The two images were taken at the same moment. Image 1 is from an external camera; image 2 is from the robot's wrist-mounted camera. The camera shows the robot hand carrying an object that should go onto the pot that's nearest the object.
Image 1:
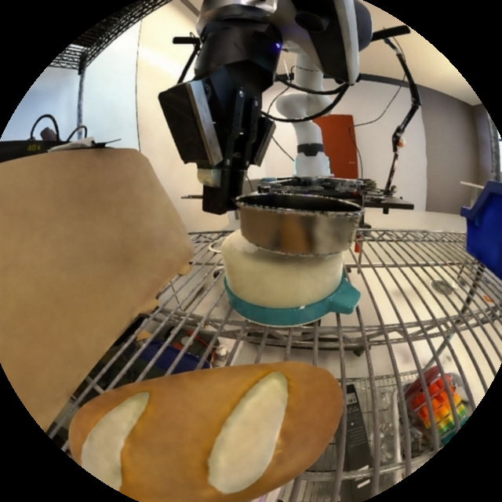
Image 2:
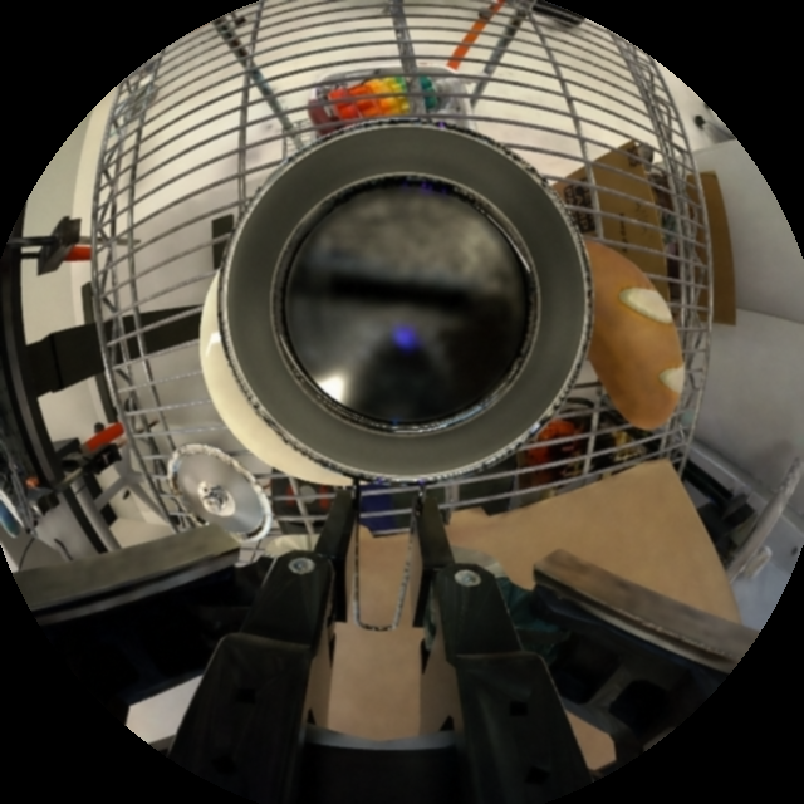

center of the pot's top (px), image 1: (281, 233)
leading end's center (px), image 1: (297, 235)
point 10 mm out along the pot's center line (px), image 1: (281, 222)
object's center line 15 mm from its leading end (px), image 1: (298, 216)
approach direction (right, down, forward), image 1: [0.12, 0.92, 0.39]
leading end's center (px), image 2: (406, 299)
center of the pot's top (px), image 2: (330, 354)
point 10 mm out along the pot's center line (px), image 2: (325, 360)
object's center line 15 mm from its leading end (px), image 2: (407, 293)
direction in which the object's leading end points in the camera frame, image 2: [-0.01, -0.23, 0.97]
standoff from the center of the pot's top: 7 mm
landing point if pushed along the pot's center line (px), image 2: (404, 299)
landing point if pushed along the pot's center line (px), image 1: (297, 243)

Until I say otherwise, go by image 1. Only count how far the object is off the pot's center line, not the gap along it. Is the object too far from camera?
No

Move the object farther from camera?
Yes

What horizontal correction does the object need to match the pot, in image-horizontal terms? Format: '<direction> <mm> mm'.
left 13 mm

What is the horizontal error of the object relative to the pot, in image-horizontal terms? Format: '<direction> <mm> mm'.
right 13 mm

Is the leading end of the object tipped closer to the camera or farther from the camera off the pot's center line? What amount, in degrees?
1 degree closer

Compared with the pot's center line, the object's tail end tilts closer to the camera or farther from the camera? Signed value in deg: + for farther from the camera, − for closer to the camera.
1

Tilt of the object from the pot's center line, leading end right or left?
left

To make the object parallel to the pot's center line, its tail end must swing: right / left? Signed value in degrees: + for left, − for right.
7

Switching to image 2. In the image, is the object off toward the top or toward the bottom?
Top

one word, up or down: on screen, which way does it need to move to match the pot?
down

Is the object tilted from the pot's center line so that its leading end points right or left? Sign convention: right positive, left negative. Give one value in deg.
3

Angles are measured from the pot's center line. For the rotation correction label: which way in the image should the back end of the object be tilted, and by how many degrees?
Right, 3°

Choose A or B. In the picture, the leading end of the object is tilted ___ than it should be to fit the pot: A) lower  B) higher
A

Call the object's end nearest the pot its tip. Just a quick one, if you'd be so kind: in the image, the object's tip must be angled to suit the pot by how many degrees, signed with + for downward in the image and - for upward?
-6°
